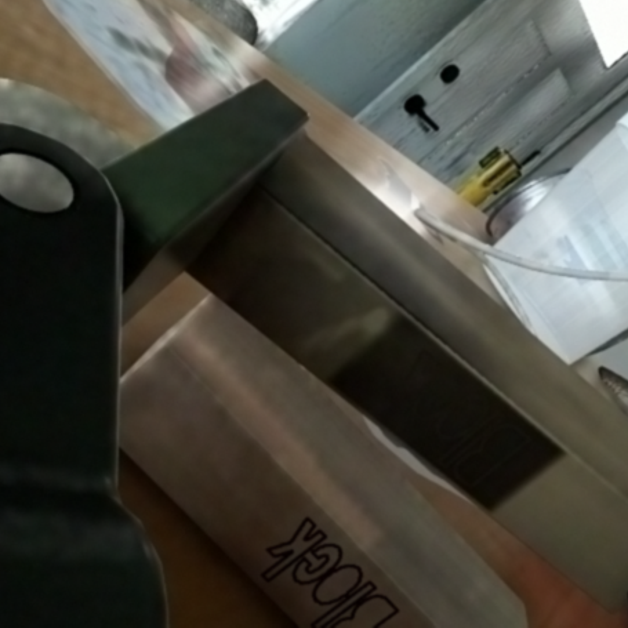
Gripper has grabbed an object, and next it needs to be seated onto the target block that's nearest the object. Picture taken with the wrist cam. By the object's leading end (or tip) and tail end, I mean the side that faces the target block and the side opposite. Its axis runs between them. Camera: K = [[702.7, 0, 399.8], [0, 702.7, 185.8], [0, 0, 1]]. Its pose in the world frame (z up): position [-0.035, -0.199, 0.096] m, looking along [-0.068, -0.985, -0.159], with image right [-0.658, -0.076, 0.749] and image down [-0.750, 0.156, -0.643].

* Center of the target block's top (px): (373, 494)
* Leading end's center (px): (412, 394)
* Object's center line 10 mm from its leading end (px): (461, 350)
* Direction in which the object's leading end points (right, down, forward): [-0.67, 0.69, 0.28]
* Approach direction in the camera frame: [-0.75, 0.64, 0.16]
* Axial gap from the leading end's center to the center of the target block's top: 15.1 mm
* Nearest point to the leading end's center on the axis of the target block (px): (451, 434)
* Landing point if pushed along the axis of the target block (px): (333, 455)
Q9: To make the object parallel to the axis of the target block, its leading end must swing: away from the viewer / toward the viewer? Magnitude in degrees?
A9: Toward, 8°
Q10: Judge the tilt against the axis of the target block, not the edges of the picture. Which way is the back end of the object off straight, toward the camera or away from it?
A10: Toward the camera, by 8°.
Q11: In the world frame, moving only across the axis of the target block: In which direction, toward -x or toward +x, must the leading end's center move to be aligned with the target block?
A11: -x
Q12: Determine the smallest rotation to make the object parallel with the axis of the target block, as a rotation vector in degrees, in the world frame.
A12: [7, -5, 0]
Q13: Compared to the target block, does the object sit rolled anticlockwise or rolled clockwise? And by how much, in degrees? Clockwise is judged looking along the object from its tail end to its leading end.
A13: Anticlockwise, 5°
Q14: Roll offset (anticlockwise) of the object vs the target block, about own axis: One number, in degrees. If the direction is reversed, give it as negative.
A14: 5
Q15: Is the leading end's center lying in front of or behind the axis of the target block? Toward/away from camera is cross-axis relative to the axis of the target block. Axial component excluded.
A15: In front
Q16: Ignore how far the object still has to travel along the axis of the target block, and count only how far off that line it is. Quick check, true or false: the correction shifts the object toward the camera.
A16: False
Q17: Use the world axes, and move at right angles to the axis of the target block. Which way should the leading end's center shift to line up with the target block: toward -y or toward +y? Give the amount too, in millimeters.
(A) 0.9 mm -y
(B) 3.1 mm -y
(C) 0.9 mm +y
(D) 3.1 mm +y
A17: A
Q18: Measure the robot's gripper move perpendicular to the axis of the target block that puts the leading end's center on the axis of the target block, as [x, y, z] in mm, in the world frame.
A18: [-8.5, -0.9, 0.0]
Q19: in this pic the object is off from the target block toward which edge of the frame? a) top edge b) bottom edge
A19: a
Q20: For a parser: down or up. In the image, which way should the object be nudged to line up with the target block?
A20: down
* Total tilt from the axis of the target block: 9°
